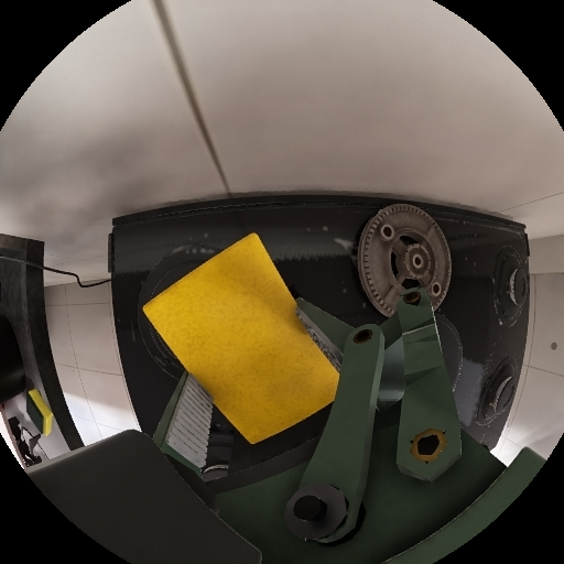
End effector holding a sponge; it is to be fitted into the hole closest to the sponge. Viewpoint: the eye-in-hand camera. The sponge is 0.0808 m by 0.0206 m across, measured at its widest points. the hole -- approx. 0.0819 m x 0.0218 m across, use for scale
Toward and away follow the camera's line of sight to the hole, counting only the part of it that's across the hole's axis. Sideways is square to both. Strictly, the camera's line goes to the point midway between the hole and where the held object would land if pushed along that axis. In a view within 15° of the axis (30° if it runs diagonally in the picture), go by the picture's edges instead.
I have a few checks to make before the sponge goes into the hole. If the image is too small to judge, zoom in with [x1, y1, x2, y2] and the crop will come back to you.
[140, 230, 460, 550]
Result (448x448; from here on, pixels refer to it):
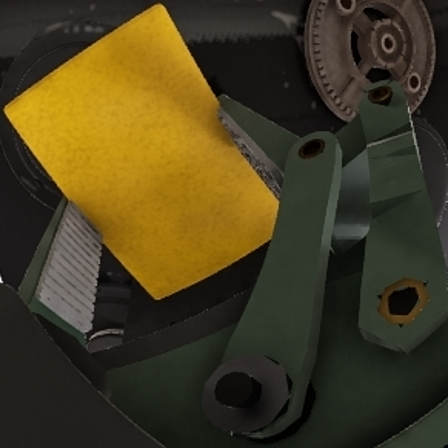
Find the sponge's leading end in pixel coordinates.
(221, 257)
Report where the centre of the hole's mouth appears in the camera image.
(235, 302)
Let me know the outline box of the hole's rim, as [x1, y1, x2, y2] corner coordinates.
[170, 250, 311, 346]
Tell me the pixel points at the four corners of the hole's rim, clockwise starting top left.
(170, 320), (295, 250), (311, 271), (171, 346)
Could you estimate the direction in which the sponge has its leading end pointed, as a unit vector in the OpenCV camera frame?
[0.52, 0.85, 0.12]
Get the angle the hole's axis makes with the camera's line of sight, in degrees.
49.6°
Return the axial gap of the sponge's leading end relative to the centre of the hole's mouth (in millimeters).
24.8 mm
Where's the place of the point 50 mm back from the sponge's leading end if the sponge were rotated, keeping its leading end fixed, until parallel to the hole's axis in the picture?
(164, 184)
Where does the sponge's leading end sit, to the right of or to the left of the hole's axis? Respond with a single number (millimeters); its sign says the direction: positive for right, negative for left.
10.0
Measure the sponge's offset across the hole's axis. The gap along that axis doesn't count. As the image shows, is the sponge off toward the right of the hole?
Yes
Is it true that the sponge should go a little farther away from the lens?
No
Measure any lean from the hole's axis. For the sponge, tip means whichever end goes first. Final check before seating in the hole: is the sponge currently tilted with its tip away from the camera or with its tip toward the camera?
It is tilted with its tip 5.1° away from the camera.
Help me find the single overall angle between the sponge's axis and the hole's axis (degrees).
5.1°
